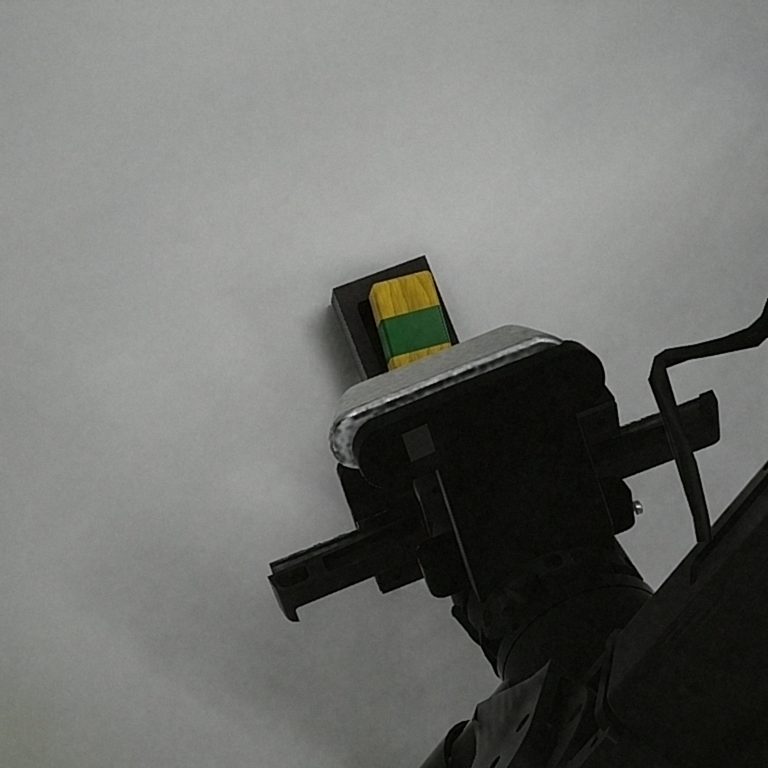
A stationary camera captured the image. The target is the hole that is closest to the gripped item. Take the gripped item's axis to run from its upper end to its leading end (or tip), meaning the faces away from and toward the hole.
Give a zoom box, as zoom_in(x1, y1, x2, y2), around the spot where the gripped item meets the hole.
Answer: zoom_in(300, 240, 520, 460)
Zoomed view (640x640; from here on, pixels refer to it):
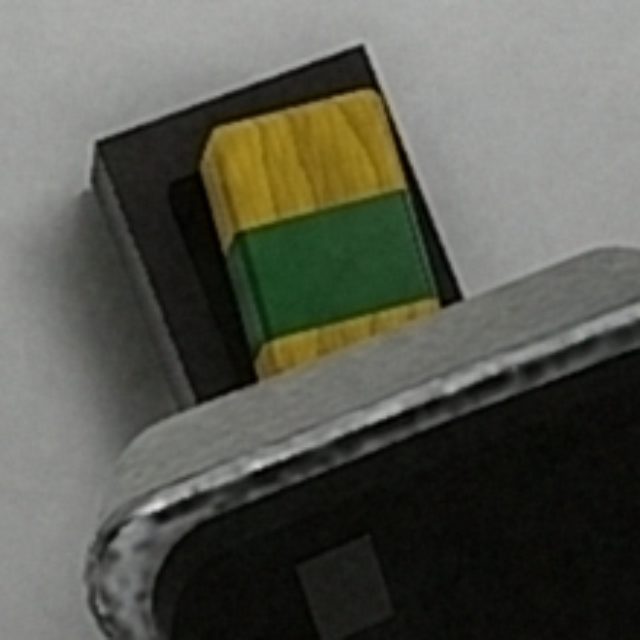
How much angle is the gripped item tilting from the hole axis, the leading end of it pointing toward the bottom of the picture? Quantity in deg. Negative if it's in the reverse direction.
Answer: 0
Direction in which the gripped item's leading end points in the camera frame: [-0.08, 0.13, 0.99]
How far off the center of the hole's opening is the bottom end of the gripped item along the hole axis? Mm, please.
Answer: Hard to tell from nearly end-on: about 0 to 39 mm. A look from the side would settle it.
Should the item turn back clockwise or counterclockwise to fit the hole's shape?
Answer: counterclockwise
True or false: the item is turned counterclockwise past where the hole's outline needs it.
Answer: False
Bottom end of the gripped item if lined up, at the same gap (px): [303, 302]
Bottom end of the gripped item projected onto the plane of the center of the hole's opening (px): [321, 291]
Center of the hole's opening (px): [302, 303]
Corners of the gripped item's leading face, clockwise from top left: [196, 159], [362, 116], [448, 420], [281, 465]
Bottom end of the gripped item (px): [322, 289]
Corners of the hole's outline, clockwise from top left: [161, 184], [327, 123], [445, 422], [278, 485]
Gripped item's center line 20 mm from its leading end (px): [335, 266]
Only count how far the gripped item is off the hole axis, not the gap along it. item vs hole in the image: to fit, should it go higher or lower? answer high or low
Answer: low
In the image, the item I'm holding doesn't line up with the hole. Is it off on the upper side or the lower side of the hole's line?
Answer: upper
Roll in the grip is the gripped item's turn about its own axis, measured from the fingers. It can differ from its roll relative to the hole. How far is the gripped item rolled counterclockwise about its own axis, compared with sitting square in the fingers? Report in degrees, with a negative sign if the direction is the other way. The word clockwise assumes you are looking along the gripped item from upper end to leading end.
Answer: -6
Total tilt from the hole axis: 1°
